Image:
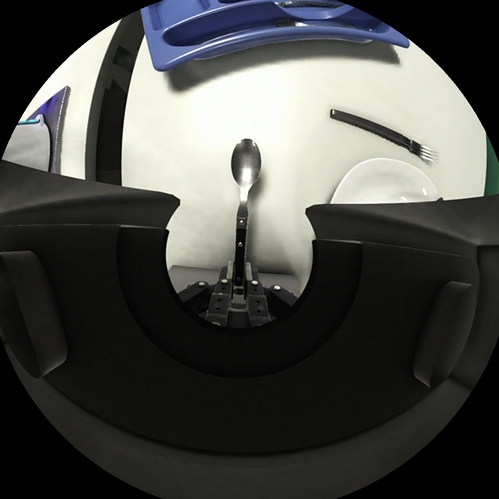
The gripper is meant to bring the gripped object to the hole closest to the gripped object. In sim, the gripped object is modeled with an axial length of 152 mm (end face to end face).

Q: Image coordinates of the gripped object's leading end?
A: [238, 286]
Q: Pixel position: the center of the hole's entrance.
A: [239, 291]
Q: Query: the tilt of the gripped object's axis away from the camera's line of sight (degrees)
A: 54°
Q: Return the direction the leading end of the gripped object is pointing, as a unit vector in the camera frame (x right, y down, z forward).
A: [-0.07, 0.91, 0.40]
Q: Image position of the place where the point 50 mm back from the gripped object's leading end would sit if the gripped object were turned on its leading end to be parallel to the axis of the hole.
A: [240, 244]
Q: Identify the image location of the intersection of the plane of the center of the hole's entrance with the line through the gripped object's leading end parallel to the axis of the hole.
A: [238, 292]
